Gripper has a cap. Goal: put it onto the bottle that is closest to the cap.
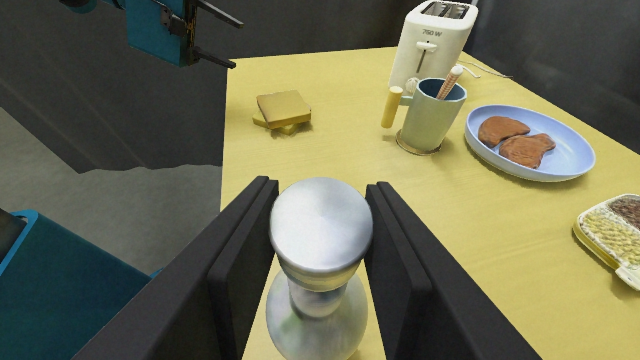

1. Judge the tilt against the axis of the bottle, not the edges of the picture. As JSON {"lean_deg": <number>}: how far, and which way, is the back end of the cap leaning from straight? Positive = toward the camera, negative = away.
{"lean_deg": 3.8}

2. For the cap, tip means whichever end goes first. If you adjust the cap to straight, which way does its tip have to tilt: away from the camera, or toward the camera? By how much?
Toward the camera, 3.8 degrees
